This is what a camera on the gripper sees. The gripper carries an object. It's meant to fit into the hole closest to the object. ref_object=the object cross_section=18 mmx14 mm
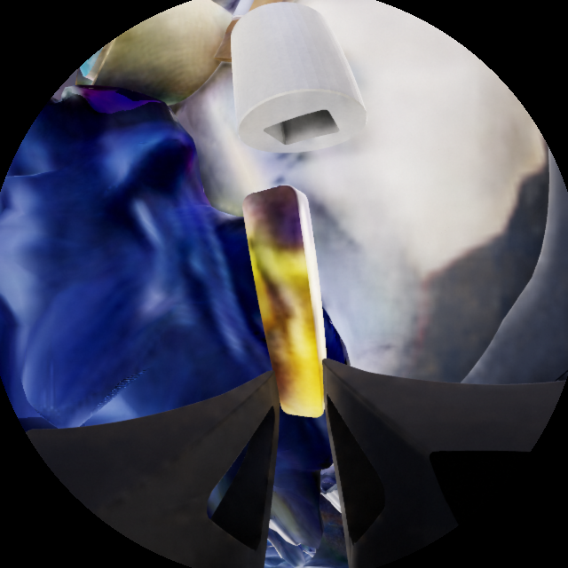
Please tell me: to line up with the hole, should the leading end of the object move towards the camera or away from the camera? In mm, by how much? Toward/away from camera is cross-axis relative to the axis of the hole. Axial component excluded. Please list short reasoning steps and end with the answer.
Leading end at (274, 191), hole at (303, 129)
Gap along the axis ≈ 18.0 mm
Pushed straight in, it lands at (267, 142)
Its miss has a component of 9.0 px away from the camera
Scale that way ≈ 1.35 px/mm
Offset = 9.0 / 1.35 = 6.7 mm
Answer: Towards, 6.7 mm

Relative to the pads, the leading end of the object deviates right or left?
Left

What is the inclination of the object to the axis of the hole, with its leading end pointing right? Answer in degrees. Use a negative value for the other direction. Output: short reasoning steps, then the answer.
Leading end at (274, 191)
50 mm back along its center line: (296, 337)
If it were straight, that would be at (293, 336)
The difference has a component of 2.8 px right
At about 2.78 px/mm, that's 2.8 / 2.78 = 1.0 mm
Its rear end leans asin(1.0 / 50) = 1° that way, so its leading end points left
Answer: -1

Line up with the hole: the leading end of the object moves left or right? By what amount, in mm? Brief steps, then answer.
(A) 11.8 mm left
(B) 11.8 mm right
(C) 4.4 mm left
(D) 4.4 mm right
Leading end at (274, 191), hole at (303, 129)
Gap along the axis ≈ 18.0 mm
Pushed straight in, it lands at (267, 142)
Its miss has a component of 37.4 px left
Scale that way ≈ 3.17 px/mm
Offset = 37.4 / 3.17 = 11.8 mm
Answer: B

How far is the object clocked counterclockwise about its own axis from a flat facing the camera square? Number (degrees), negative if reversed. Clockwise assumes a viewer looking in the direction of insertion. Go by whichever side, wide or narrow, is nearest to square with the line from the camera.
+21

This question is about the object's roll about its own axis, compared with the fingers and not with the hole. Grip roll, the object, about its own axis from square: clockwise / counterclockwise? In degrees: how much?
Counterclockwise, 17 degrees

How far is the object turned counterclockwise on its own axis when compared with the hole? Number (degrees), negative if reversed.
-7

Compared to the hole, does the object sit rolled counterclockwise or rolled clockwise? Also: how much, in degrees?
Clockwise, 7 degrees
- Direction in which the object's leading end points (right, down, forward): [-0.15, -0.97, -0.21]
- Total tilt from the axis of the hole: 2 degrees
